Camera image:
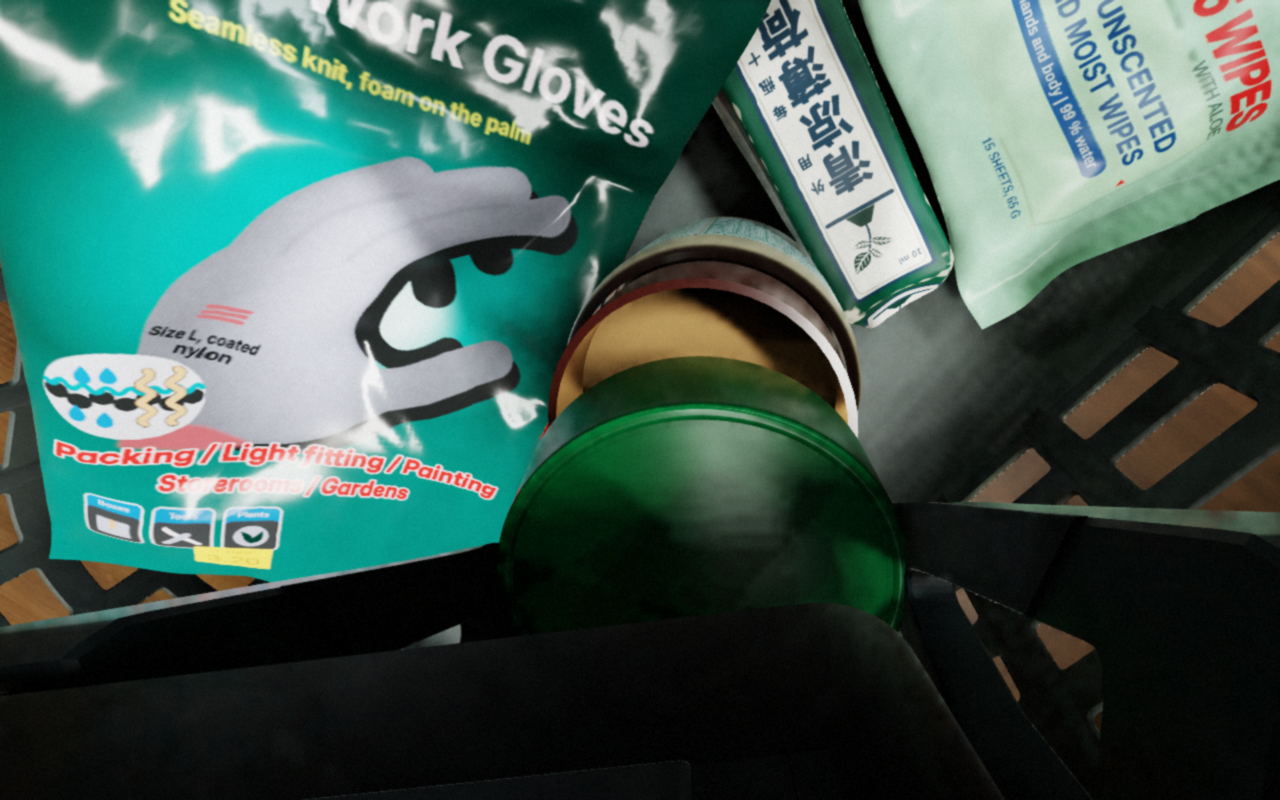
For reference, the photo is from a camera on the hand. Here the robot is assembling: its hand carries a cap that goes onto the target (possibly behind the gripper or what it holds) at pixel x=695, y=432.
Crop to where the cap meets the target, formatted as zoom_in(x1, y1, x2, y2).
zoom_in(320, 40, 1080, 800)
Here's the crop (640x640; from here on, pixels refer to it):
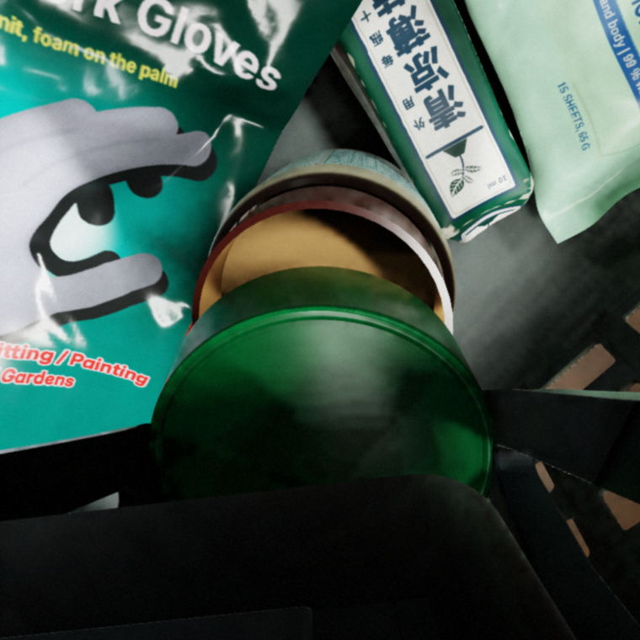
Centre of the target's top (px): (316, 330)
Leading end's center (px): (316, 406)
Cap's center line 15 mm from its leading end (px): (318, 448)
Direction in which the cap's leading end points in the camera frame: [0.07, -0.38, 0.92]
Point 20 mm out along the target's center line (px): (305, 373)
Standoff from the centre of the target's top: 6.0 mm
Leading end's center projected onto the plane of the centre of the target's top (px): (319, 392)
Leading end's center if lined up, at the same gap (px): (313, 342)

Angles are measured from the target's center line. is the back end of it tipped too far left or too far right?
right

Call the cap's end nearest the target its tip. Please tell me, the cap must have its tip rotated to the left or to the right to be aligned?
To the right.

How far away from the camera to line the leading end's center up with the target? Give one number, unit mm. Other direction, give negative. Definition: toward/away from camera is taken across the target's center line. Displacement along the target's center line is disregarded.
-15.8

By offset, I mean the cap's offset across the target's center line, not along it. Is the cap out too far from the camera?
Yes
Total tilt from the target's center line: 7 degrees
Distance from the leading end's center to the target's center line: 16.2 mm
